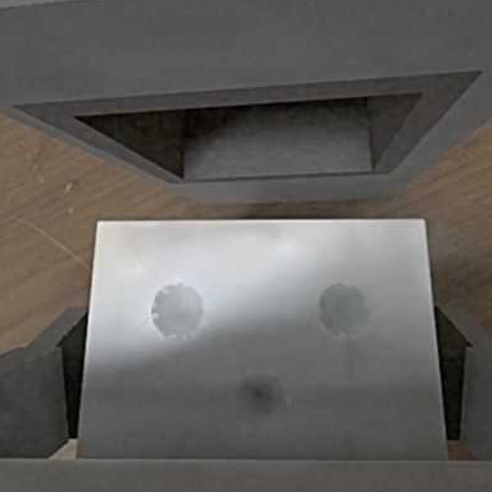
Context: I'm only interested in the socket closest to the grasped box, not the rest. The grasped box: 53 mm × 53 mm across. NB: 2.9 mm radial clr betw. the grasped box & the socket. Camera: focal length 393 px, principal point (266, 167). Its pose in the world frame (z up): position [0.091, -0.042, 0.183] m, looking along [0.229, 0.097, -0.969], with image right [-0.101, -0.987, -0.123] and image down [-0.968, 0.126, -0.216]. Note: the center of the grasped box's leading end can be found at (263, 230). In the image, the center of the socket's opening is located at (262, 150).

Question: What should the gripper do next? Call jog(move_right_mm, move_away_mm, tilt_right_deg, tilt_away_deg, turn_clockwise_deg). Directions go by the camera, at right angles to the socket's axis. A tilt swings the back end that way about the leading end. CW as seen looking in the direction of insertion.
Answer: jog(0.1, -0.1, 1, 0, -6)

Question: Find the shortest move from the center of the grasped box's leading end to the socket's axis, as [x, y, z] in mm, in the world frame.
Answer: [0.0, -0.1, 0.0]

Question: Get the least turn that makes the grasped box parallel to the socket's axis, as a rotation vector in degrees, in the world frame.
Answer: [0, 0, 1]

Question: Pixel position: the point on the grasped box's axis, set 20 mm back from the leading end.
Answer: (263, 324)

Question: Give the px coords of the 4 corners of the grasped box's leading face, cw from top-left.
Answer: (96, 219), (426, 218), (356, 236), (174, 237)

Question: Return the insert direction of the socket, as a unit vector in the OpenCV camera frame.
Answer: [-0.02, -0.98, 0.22]

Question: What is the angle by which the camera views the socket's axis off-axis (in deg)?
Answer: 75

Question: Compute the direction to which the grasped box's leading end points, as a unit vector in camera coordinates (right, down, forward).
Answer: [0.00, -0.97, 0.23]

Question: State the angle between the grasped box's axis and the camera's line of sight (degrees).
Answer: 86

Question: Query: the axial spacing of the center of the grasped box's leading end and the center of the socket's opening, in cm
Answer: 1.87

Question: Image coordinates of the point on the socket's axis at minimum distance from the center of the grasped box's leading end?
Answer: (263, 230)

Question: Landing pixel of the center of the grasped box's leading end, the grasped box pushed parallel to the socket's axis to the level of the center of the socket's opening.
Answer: (261, 151)
